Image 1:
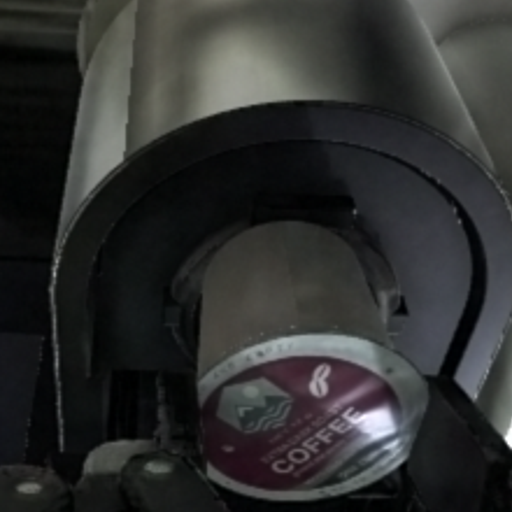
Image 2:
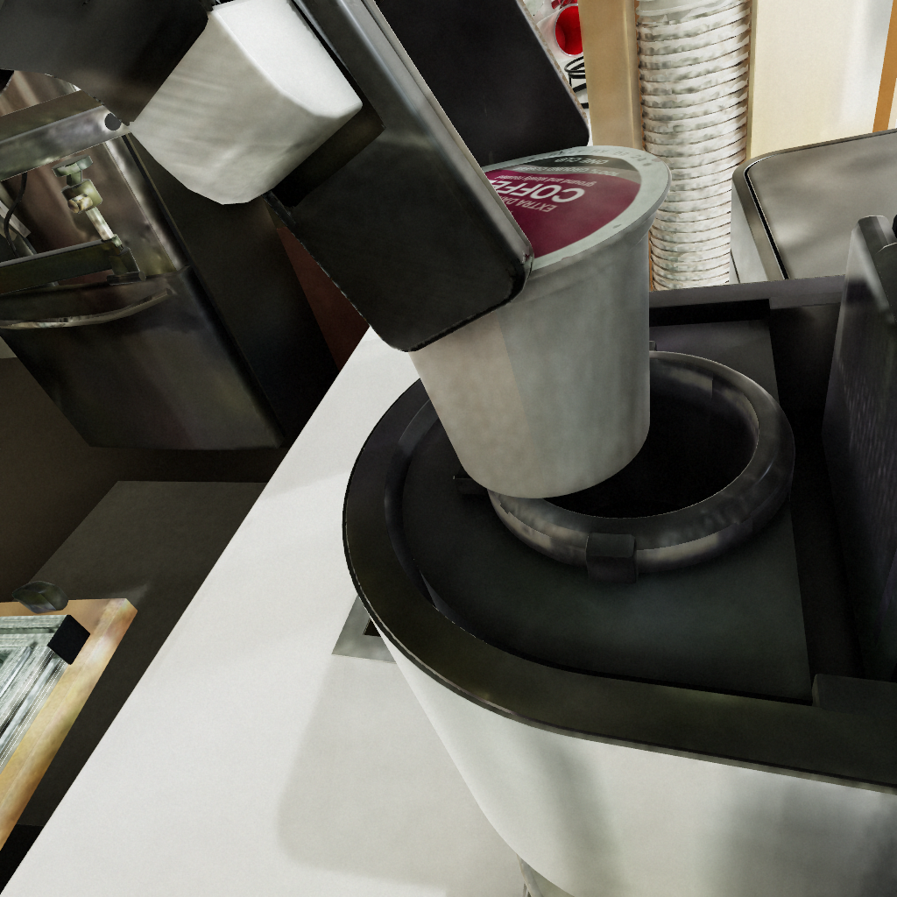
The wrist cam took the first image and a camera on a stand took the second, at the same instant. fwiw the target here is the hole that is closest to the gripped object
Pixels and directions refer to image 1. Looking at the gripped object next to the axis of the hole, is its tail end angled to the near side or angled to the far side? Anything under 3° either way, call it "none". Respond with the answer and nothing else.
none
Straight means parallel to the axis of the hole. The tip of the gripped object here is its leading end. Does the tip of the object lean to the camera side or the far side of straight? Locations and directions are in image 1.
It leans to the far side, by 2°.
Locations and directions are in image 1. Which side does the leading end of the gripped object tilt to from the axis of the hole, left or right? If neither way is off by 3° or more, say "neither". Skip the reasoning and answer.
neither
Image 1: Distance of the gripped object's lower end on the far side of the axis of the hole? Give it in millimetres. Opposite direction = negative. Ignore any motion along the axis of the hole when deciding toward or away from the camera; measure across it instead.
-14.1
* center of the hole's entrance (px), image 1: (284, 321)
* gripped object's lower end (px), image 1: (281, 283)
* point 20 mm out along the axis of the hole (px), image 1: (292, 380)
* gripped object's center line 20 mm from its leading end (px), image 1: (290, 341)
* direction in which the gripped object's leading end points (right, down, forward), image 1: [-0.01, -0.68, 0.74]
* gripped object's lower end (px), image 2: (550, 432)
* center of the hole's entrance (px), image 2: (625, 427)
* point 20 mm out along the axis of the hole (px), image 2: (616, 339)
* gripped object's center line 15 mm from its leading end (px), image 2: (535, 369)
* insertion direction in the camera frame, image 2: [0.25, 0.74, 0.62]
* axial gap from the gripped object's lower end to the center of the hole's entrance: 1.5 mm
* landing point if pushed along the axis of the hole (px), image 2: (552, 438)
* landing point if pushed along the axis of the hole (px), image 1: (280, 279)
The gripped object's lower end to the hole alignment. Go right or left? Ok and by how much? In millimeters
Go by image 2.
right, 14.1 mm
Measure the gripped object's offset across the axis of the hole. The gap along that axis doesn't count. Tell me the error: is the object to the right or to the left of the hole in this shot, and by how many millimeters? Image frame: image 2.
To the left, 14.1 millimeters
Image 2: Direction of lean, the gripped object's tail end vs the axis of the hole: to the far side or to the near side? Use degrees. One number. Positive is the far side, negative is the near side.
1
